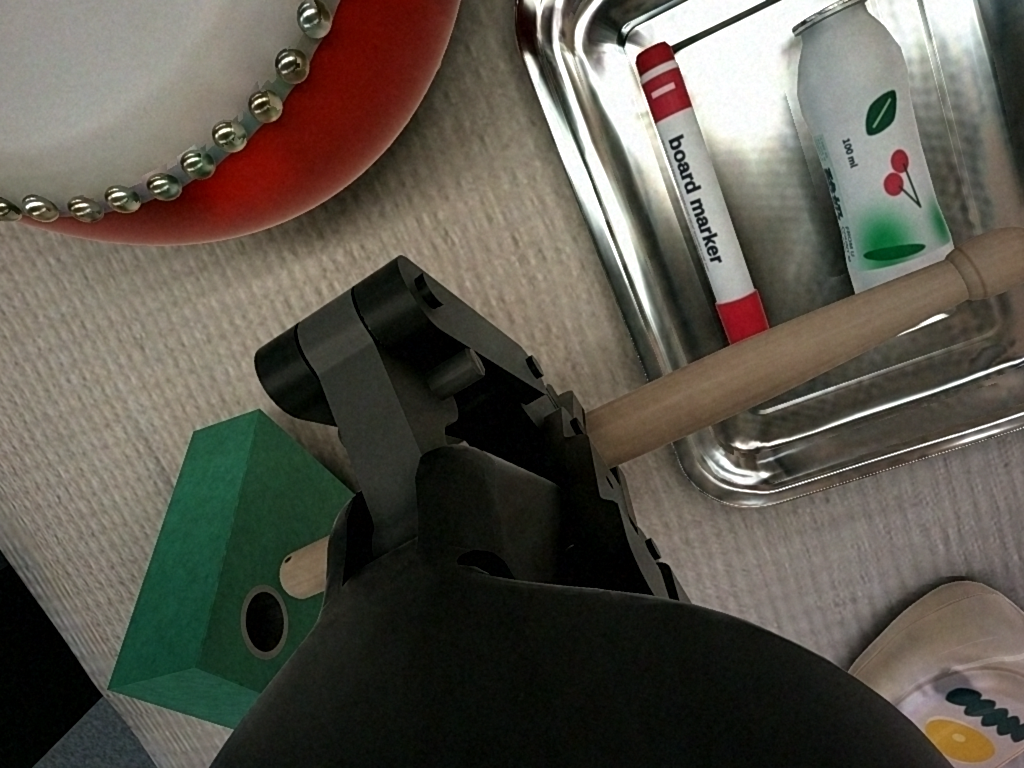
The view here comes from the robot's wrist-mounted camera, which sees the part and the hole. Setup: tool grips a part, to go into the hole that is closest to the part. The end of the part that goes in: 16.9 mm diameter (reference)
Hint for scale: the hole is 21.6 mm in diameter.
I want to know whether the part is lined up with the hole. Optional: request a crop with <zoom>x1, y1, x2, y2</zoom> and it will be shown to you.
<zoom>170, 470, 360, 660</zoom>
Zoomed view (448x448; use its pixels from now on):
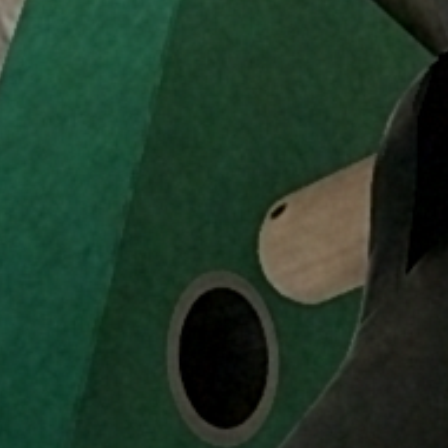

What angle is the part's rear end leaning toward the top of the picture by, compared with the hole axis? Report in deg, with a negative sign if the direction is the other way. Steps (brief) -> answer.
Leading end at (298, 251)
10 mm back along its center line: (342, 231)
If it were straight, that would be at (354, 236)
The difference has a component of 6.9 px toward the top of the picture
At about 6.72 px/mm, that's 6.9 / 6.72 = 1.0 mm
Its rear end leans asin(1.0 / 10) = 6° that way, so its leading end points toward the bottom of the picture
Final answer: 6

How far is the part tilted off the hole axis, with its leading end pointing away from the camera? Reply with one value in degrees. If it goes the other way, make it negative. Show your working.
If it were straight, the part would be seen about 56° from end-on
It's seen about 42° from end-on
Its rear end leans 56 - 42 = 14° nearer to the camera, so its leading end points further from the camera
Final answer: 14

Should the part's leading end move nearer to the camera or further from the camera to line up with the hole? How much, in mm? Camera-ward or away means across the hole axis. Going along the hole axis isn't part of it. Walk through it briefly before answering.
Leading end at (298, 251), hole at (225, 356)
Gap along the axis ≈ 20.6 mm
Pushed straight in, it lands at (185, 282)
Its miss has a component of 28.2 px nearer to the camera
Scale that way ≈ 4.29 px/mm
Offset = 28.2 / 4.29 = 6.6 mm
Final answer: Further, 6.6 mm

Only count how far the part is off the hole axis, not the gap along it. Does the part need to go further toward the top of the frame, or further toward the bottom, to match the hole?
Further toward the bottom

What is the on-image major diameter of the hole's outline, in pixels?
142 px

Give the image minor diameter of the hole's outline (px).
89 px

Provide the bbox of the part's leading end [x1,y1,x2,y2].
[253, 199, 340, 305]

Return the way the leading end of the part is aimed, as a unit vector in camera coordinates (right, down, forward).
[-0.81, 0.43, 0.40]

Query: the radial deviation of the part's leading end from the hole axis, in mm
14.2 mm
